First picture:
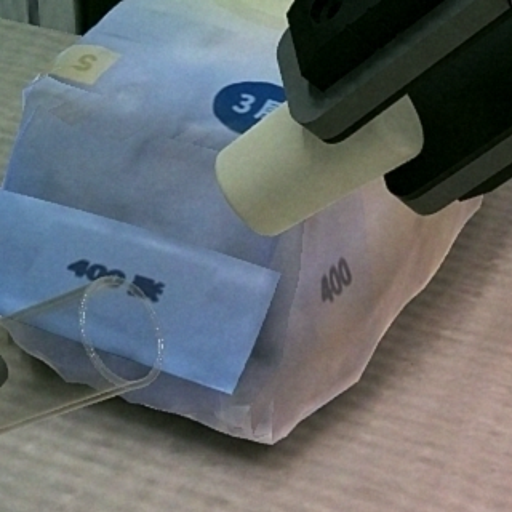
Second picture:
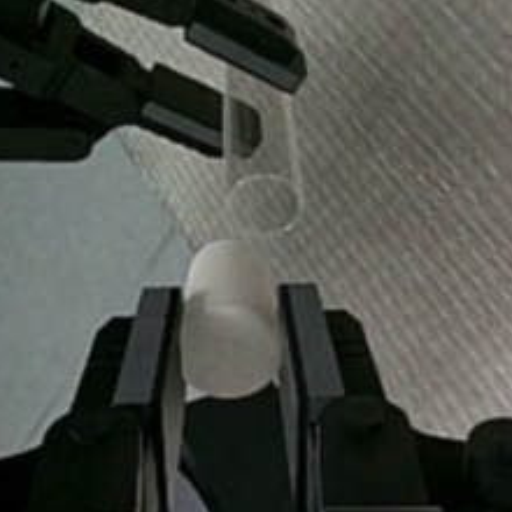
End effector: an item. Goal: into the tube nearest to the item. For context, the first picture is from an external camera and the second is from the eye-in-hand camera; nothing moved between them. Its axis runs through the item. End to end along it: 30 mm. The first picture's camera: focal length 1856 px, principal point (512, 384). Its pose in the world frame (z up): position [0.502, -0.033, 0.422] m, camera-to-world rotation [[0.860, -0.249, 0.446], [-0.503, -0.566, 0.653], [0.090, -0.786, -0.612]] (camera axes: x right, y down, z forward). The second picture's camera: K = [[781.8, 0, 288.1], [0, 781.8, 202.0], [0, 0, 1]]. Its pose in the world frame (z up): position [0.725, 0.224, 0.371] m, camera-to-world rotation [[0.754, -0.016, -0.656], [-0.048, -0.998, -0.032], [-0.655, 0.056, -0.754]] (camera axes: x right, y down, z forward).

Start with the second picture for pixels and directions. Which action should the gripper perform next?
Swing the item's rear end 14° away from the viewer, pivoting on its leading end. Move the item 8.7 mm to the right and 10.9 mm away from the viewer. Then push it straight in.
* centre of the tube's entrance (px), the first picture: (125, 331)
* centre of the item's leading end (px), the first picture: (245, 195)
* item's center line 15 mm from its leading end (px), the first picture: (316, 148)
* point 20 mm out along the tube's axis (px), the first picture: (211, 299)
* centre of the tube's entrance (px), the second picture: (264, 207)
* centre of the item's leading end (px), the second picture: (229, 271)
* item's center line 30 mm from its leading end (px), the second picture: (229, 356)
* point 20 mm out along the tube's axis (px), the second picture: (268, 261)
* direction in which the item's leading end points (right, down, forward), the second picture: [-0.07, -0.41, 0.91]
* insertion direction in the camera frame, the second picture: [-0.07, -0.62, 0.78]
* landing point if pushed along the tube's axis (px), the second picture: (228, 174)
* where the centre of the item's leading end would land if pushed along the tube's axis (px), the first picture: (95, 256)

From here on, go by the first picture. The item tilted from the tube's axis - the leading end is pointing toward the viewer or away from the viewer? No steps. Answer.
toward

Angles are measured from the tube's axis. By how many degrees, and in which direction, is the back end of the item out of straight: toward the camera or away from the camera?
9°, away from the camera
